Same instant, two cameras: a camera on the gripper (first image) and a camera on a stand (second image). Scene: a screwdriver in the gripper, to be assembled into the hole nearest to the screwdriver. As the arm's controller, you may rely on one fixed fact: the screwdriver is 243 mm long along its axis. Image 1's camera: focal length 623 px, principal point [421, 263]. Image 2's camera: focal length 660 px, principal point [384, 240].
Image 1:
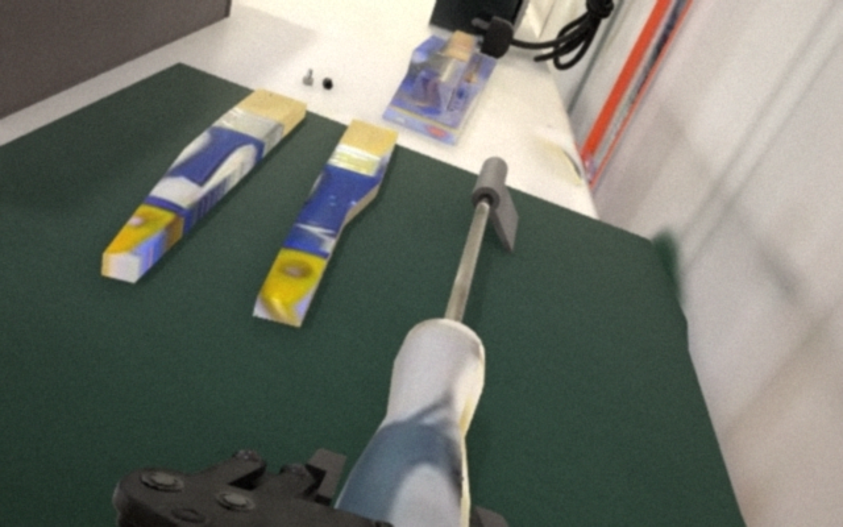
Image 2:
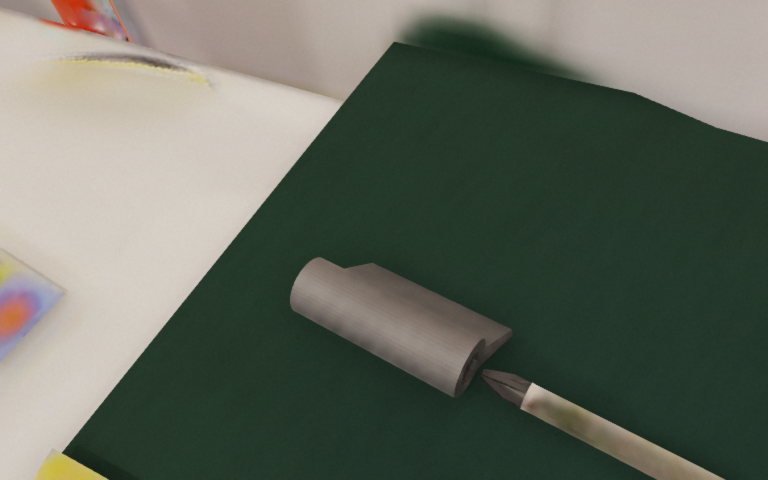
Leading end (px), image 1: [485, 199]
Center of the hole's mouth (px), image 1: [485, 200]
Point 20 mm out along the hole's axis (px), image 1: [480, 216]
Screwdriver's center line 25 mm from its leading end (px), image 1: [479, 222]
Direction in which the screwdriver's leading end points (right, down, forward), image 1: [0.19, -0.50, 0.85]
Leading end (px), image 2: [482, 373]
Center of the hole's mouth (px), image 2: [470, 368]
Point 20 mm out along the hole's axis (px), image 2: [558, 413]
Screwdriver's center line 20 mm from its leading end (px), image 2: [573, 418]
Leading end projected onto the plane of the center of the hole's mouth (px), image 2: [469, 366]
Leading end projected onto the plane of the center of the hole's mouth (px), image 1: [486, 197]

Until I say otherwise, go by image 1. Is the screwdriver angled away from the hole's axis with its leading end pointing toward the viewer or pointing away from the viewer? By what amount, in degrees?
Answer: 1° toward

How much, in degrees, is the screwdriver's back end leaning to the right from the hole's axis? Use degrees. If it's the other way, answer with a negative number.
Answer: 1

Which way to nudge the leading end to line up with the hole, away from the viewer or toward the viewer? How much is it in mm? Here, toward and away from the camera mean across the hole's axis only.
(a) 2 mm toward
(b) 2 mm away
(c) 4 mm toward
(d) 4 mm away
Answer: b

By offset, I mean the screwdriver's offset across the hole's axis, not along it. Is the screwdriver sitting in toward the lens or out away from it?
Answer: in

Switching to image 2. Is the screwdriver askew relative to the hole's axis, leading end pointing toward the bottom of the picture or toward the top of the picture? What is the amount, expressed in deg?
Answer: 1° down

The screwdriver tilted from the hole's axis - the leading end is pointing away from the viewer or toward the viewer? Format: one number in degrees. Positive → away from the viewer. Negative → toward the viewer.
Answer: -1
